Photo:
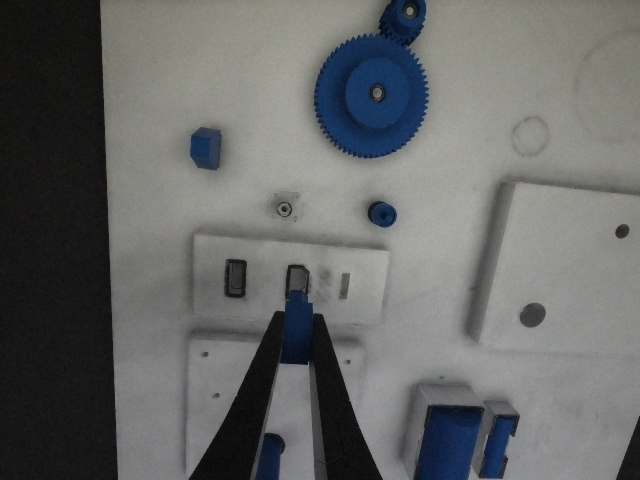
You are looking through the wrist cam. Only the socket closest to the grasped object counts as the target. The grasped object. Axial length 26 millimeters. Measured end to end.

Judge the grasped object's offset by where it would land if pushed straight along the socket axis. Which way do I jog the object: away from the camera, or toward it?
away

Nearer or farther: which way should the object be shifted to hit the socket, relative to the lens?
Farther

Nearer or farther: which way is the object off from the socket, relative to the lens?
Nearer

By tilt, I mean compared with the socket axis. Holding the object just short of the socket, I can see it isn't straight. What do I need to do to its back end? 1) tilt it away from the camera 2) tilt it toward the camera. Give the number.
2
